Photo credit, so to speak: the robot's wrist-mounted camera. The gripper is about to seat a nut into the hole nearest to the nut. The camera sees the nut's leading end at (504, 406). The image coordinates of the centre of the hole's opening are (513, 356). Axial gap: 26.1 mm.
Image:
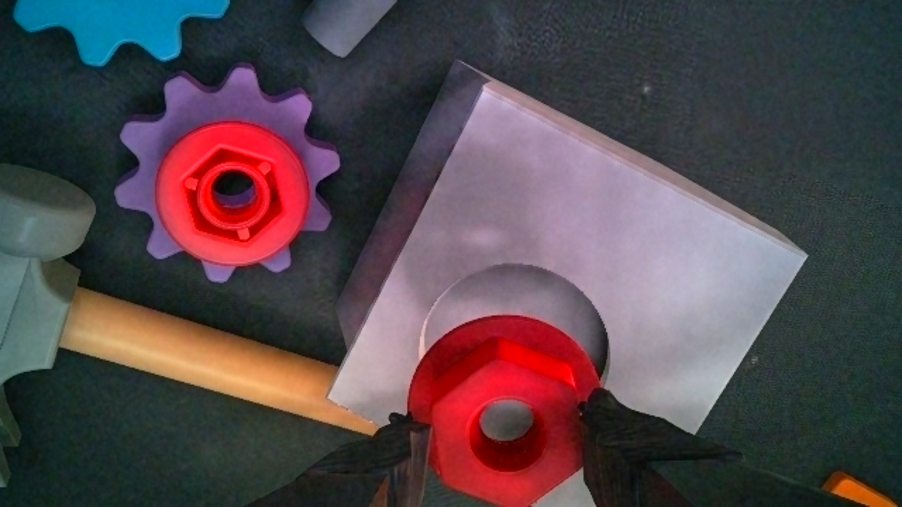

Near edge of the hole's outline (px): (527, 264)
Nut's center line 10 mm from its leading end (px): (507, 429)
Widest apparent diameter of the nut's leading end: 194 px
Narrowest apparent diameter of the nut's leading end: 181 px
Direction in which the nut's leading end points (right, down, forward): [0.02, -0.22, 0.98]
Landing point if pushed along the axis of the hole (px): (511, 358)
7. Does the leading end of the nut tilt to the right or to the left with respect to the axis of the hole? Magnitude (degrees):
Left, 6°
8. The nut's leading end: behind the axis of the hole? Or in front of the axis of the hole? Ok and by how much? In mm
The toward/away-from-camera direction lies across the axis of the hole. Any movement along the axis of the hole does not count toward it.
Behind, 1 mm
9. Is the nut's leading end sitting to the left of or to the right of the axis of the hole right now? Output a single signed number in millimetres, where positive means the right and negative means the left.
0
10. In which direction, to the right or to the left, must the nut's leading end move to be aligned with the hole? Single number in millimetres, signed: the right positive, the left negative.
0
